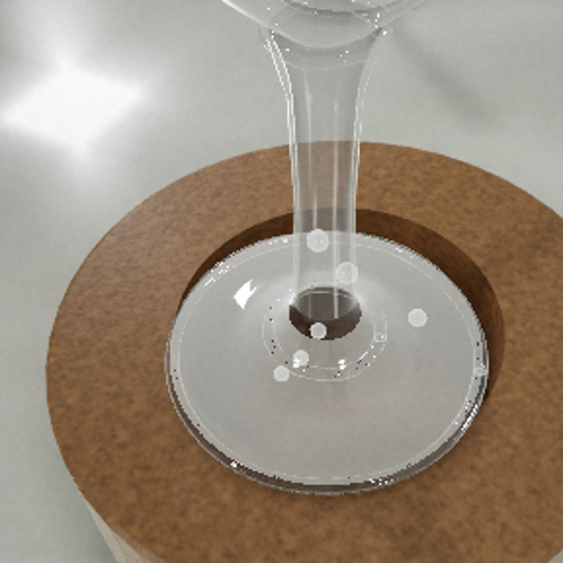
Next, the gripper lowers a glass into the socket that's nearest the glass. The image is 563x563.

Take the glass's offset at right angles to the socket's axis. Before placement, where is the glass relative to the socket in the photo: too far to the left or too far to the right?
It's too far to the left.
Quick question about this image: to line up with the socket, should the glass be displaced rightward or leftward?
It should be displaced rightward.
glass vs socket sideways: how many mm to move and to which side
2.3 mm, right
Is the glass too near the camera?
Yes
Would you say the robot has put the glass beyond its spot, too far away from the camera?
No
